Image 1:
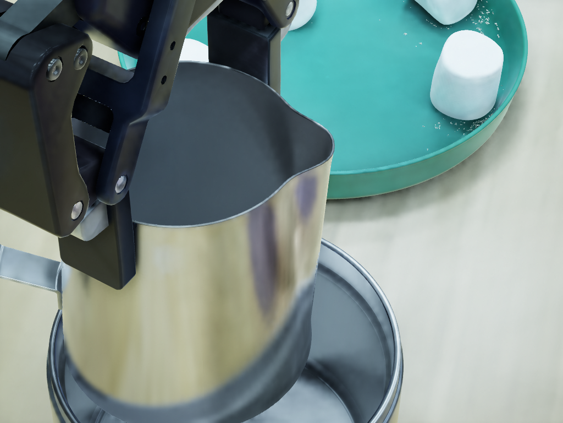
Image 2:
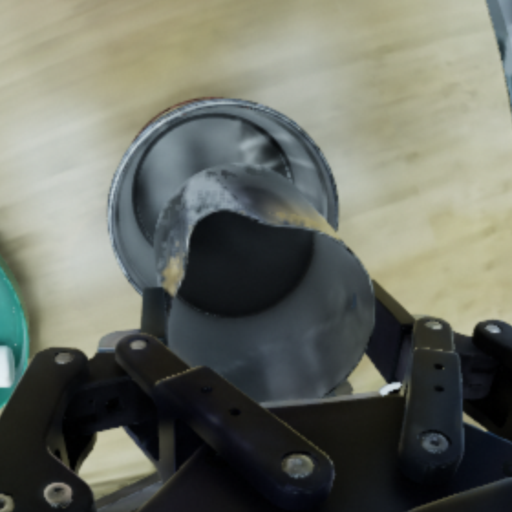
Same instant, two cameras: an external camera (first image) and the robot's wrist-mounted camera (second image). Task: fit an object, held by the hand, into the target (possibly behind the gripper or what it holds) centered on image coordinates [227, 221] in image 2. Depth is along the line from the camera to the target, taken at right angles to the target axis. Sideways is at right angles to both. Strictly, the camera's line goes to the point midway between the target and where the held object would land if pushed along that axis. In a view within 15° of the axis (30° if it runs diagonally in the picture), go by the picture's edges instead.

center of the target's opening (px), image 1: [225, 342]
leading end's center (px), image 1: [187, 334]
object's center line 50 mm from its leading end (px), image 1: [183, 226]
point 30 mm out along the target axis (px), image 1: [224, 280]
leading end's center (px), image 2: [236, 245]
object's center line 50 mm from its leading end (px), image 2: [255, 286]
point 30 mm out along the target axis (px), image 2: [236, 241]
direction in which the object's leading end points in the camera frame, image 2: [0.00, -0.30, 0.95]
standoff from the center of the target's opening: 0.16 cm
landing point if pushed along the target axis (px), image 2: [236, 244]
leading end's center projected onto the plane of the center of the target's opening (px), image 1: [188, 337]

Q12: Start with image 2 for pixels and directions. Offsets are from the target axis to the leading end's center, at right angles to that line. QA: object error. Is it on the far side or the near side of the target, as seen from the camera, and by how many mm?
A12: Far side, 12.2 mm

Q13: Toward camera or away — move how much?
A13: 12.2 mm toward the camera.

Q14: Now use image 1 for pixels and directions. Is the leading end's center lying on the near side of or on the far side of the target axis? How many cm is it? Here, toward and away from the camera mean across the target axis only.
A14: far side, 0.25 cm

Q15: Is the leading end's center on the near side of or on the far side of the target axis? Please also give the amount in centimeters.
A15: far side, 0.25 cm

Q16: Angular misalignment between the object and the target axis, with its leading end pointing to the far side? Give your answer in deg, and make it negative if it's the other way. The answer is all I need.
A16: 0
